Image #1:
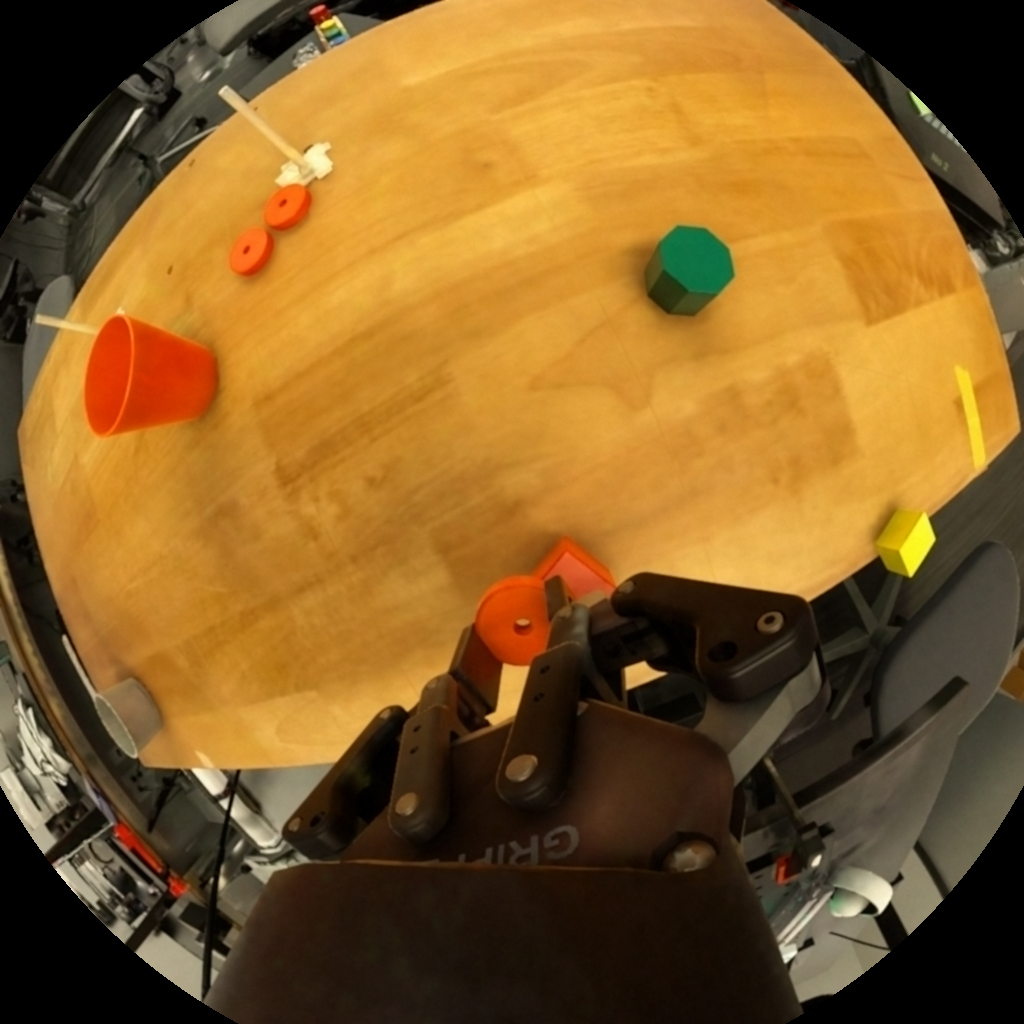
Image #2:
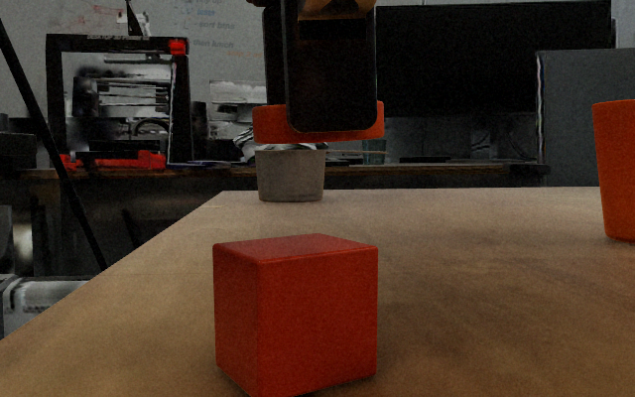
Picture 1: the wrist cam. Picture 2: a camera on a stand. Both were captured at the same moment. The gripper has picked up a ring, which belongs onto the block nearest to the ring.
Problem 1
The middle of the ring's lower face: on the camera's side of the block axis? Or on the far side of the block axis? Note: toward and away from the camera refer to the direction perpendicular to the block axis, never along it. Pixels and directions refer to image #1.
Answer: Far side
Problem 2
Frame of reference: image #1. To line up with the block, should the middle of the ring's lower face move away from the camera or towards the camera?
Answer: Towards
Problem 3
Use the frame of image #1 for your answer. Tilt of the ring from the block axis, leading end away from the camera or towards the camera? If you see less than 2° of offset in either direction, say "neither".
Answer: neither
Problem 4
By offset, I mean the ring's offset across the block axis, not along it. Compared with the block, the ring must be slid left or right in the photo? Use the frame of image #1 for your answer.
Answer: Right
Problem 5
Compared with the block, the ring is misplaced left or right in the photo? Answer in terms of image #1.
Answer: Left
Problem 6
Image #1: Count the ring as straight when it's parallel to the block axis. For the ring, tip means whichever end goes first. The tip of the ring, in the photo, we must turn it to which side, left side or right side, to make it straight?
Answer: right
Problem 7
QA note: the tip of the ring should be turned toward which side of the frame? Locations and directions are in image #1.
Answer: Right
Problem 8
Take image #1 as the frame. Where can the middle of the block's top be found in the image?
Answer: [574, 592]
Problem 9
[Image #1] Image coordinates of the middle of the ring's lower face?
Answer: [521, 617]
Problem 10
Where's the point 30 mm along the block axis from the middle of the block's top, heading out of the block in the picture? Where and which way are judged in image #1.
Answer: [577, 618]
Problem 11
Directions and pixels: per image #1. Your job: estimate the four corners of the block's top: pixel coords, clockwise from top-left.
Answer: [566, 548], [619, 590], [580, 632], [528, 593]
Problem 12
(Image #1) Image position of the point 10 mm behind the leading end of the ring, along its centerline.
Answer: [521, 628]
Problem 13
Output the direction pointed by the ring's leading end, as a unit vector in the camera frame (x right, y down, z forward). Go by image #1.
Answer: [0.03, -0.18, 0.98]
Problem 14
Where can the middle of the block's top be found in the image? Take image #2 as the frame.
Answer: [293, 243]
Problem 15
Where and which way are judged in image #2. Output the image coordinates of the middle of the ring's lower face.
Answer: [319, 139]
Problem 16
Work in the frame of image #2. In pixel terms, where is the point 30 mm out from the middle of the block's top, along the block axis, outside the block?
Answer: [292, 123]
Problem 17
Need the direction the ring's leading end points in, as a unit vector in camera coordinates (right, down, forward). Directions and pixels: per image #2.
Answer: [0.05, 0.99, 0.14]
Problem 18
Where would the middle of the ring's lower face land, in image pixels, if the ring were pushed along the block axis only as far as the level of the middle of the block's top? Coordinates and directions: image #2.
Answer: [319, 231]
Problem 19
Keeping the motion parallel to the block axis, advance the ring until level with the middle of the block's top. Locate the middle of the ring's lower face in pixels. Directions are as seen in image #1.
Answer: [526, 594]
